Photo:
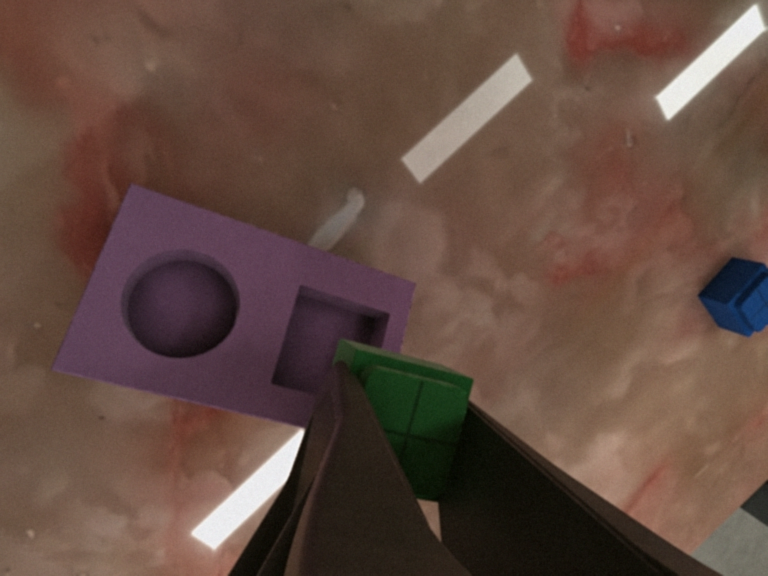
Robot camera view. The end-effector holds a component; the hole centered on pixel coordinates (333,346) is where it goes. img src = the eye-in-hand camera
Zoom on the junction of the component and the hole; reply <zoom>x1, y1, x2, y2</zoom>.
<zoom>40, 116, 500, 576</zoom>
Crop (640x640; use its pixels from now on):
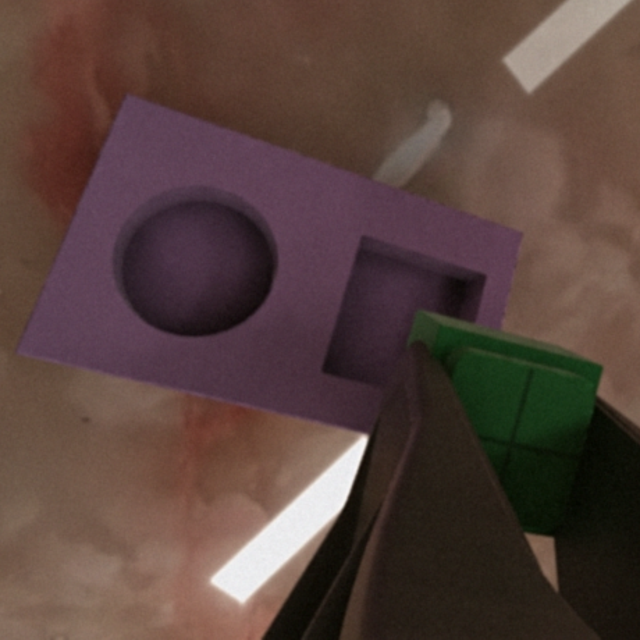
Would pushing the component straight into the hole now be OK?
Not yet. Tilt the component's back end 12° toward the top of the picture and 4° to the far side, pivoting on its leading end. Move the component 18.3 mm toward the top of the picture and 5.9 mm to the near side. Then guide it straight in.
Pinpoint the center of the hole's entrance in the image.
[408, 320]
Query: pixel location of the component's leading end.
[470, 405]
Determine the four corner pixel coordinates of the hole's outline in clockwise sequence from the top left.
[361, 234], [487, 274], [455, 406], [320, 372]
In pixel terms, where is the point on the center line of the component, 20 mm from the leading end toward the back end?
[503, 437]
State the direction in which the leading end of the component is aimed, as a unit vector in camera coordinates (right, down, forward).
[-0.29, -0.03, 0.96]
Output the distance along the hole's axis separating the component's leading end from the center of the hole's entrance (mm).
24.0 mm
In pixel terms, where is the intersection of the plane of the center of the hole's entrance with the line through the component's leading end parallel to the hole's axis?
[434, 399]
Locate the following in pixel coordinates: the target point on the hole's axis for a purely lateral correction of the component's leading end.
[440, 313]
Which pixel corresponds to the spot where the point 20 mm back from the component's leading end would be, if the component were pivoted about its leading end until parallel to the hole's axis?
[510, 411]
